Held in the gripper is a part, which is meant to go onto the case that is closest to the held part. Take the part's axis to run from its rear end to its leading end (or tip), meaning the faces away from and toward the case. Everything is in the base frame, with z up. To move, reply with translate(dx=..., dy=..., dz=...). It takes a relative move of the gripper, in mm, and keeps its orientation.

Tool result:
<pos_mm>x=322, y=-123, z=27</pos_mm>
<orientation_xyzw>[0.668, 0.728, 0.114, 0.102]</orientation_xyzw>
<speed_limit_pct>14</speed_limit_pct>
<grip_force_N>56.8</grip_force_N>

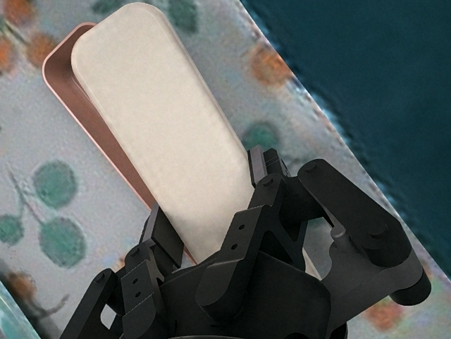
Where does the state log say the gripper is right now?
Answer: x=322, y=-123, z=27
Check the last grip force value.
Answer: 56.8 N
